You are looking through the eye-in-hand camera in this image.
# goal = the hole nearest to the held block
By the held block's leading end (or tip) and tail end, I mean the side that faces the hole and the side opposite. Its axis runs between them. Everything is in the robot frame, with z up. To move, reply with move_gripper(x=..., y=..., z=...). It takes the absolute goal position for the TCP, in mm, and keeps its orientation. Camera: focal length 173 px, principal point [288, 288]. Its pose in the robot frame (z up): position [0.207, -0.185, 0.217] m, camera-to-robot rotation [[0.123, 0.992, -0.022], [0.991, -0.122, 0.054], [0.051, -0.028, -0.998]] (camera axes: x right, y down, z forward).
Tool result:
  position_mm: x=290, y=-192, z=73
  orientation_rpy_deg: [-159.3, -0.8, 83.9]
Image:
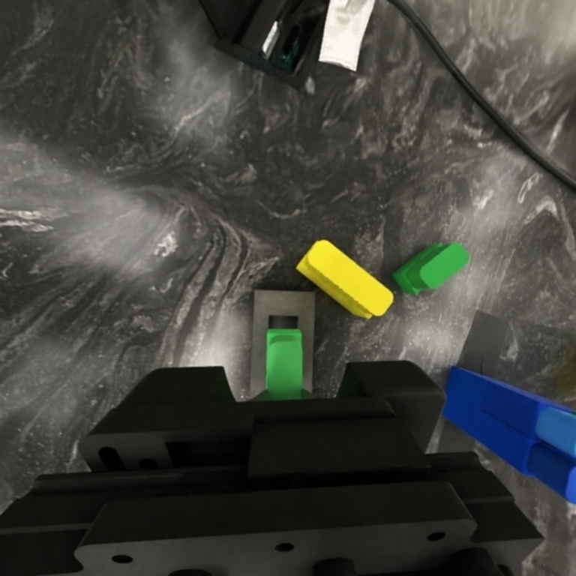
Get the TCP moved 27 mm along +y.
move_gripper(x=290, y=-165, z=73)
